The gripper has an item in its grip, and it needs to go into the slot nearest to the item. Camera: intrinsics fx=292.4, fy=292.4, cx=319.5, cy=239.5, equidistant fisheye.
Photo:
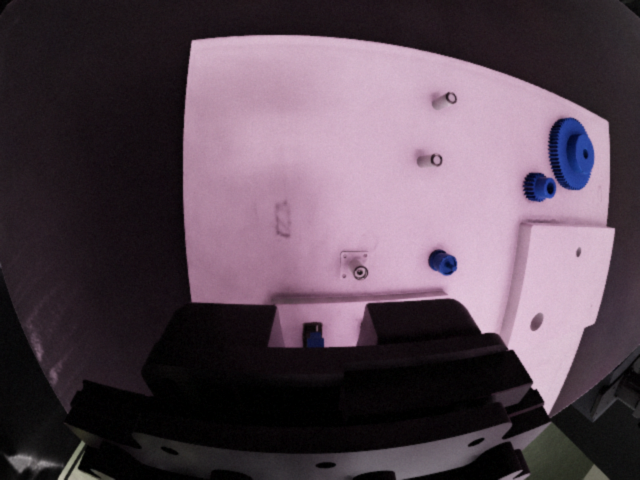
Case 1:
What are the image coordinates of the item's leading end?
[315, 344]
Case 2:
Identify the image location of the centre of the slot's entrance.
[312, 339]
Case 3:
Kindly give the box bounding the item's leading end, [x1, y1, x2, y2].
[309, 331, 321, 356]
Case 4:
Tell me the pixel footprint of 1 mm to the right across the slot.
1.6
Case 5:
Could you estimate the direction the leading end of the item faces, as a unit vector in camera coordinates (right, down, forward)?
[-0.03, -0.19, 0.98]
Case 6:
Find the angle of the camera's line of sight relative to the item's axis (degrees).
32°
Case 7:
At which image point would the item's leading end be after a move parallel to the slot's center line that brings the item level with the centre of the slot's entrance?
[315, 342]
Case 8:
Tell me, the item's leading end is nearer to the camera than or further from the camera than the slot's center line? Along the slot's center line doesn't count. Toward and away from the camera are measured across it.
further
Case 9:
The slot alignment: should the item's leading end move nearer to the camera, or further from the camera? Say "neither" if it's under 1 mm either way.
nearer
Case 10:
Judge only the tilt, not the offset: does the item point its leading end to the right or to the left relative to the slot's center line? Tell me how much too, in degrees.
right, 5°
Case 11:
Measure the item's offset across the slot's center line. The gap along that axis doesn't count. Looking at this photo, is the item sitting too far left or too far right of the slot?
It's sitting too far right.
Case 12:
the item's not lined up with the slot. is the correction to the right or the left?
to the left
